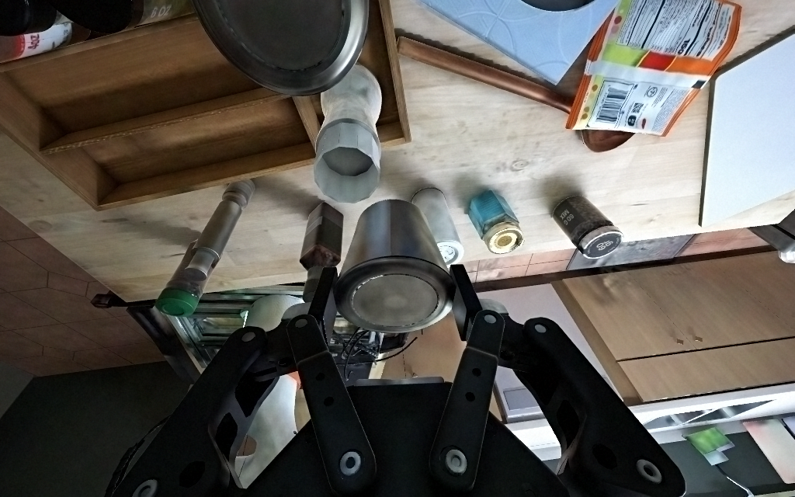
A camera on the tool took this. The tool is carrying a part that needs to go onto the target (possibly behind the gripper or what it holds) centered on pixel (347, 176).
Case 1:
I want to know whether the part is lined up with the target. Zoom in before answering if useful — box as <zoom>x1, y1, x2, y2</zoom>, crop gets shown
<zoom>250, 100, 490, 340</zoom>
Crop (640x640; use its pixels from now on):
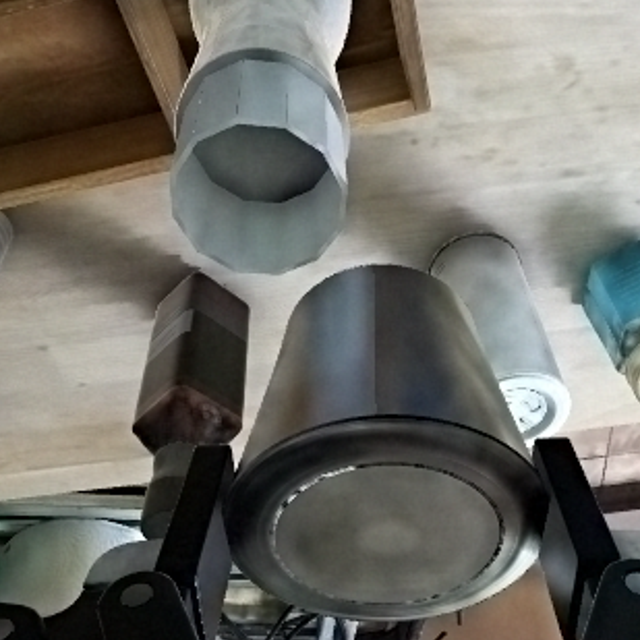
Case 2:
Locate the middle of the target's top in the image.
[259, 202]
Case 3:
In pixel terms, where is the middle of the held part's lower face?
[380, 343]
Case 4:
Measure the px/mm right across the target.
4.2
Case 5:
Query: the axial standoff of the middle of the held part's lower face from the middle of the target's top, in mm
20.0 mm
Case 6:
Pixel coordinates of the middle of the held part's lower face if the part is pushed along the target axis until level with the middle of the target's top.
[374, 295]
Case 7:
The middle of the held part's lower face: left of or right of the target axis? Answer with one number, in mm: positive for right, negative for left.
+28.3
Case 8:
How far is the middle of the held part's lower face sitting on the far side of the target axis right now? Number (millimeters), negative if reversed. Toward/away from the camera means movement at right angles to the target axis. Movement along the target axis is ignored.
+29.0
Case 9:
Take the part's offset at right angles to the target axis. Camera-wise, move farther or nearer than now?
Nearer
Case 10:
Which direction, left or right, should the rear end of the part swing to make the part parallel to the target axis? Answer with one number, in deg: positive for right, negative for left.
+4
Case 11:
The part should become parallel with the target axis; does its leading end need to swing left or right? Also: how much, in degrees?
left, 4°
